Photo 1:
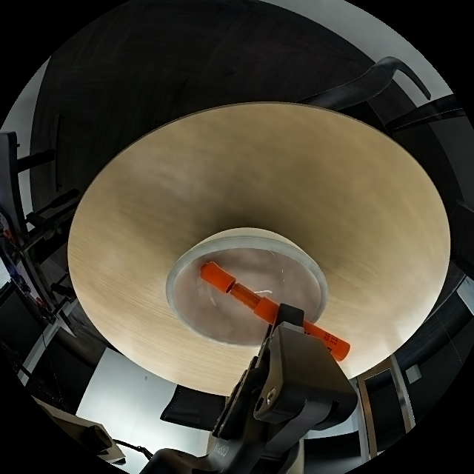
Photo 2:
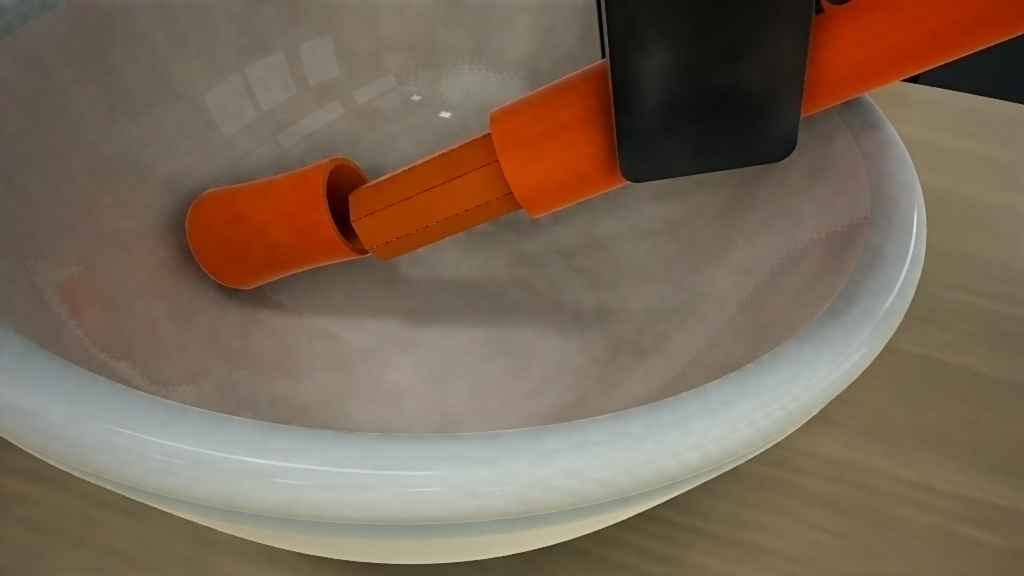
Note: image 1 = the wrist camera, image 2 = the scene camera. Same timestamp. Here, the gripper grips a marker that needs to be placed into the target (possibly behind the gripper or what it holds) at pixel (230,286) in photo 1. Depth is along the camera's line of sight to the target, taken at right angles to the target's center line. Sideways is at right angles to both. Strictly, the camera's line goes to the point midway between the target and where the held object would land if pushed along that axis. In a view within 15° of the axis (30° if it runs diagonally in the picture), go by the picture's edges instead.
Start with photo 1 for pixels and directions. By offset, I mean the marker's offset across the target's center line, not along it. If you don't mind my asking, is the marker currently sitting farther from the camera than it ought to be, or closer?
farther
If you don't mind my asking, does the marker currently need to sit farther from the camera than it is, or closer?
closer
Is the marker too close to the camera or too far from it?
Too far
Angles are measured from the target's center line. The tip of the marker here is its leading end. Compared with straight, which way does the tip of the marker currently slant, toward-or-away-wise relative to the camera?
Away from the camera
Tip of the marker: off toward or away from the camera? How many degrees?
Away, 7°
